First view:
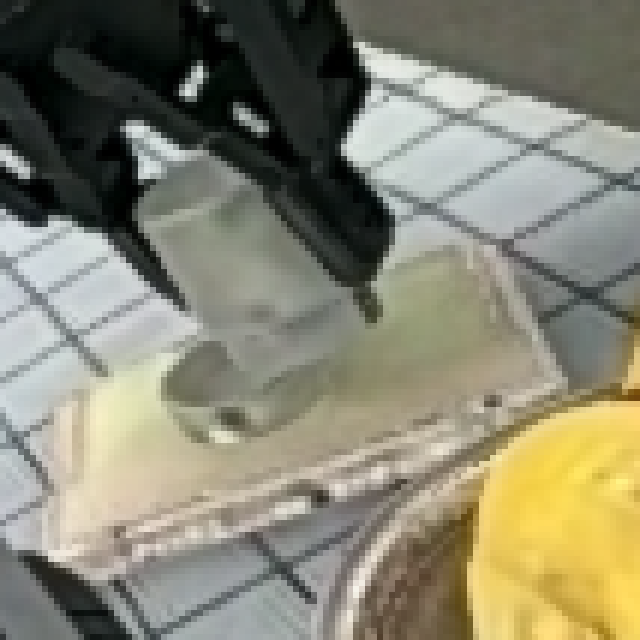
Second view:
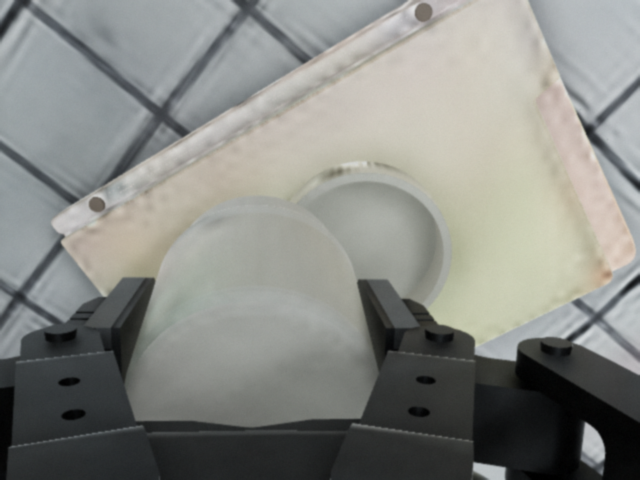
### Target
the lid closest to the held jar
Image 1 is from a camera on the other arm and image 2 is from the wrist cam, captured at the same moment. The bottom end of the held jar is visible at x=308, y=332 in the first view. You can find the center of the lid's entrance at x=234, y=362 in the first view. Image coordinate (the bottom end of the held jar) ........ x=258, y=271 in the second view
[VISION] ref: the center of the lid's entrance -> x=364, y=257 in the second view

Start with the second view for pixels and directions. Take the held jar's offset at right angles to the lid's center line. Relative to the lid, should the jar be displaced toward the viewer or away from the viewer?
Toward the viewer
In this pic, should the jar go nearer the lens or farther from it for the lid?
Nearer
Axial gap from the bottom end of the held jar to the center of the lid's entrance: 7.5 mm
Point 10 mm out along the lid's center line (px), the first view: x=217, y=335
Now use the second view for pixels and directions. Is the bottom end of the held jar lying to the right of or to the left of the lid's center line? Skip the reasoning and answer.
Left
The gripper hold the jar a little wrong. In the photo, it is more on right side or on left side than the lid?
Left side
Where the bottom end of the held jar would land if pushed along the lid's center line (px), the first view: x=321, y=353
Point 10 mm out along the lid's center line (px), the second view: x=366, y=273
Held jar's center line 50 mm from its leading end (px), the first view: x=218, y=184
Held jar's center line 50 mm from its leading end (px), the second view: x=254, y=397
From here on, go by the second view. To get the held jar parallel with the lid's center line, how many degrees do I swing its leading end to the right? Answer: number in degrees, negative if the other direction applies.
3.8
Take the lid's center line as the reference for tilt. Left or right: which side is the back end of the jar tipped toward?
Right
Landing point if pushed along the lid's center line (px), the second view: x=260, y=260
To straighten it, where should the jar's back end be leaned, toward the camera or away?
It should be leaned toward the camera.
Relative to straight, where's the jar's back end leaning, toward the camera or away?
It's leaning away from the camera.
